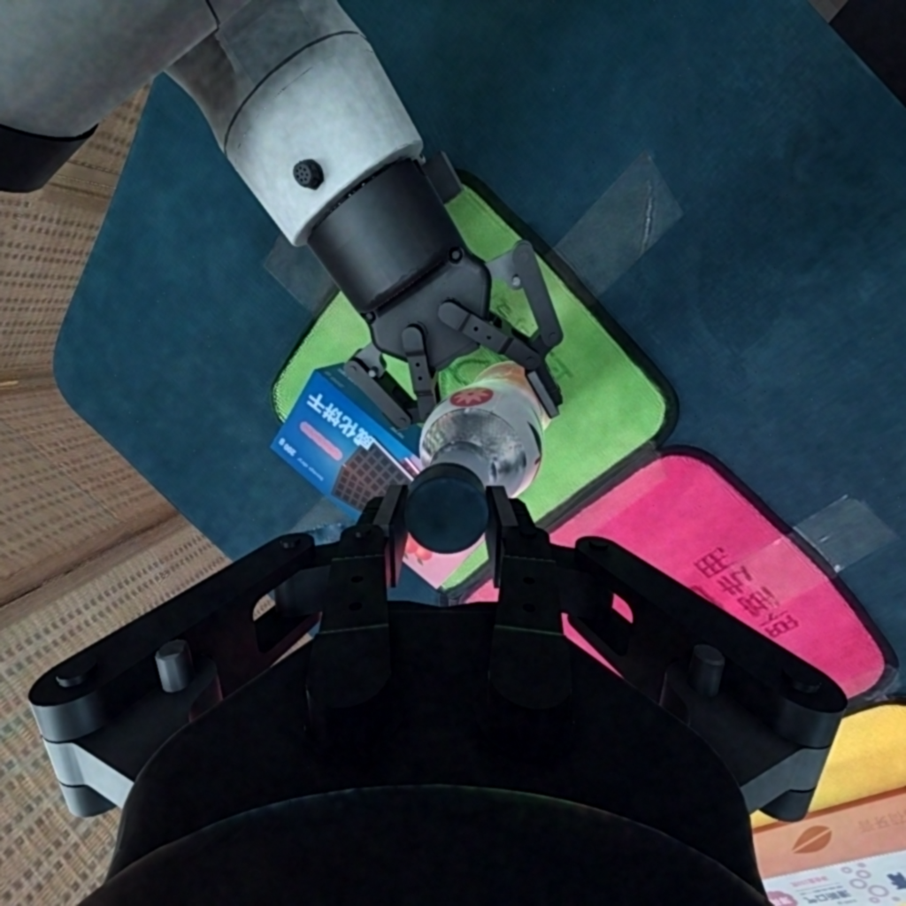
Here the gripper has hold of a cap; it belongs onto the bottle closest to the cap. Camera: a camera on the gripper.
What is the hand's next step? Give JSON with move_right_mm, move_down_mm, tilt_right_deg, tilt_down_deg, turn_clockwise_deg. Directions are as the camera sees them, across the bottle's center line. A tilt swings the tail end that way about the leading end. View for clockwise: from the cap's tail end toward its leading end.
{"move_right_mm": 0.2, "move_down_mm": -1.5, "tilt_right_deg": -16, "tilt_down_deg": 3, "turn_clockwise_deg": 0}
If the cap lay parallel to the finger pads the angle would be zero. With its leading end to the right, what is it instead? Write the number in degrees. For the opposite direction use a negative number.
0.0
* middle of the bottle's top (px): (450, 491)
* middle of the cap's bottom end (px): (446, 499)
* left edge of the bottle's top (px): (419, 488)
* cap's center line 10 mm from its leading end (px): (446, 509)
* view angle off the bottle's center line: 28.0 degrees
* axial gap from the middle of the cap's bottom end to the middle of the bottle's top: 4.9 mm
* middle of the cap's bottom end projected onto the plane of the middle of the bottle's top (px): (450, 494)
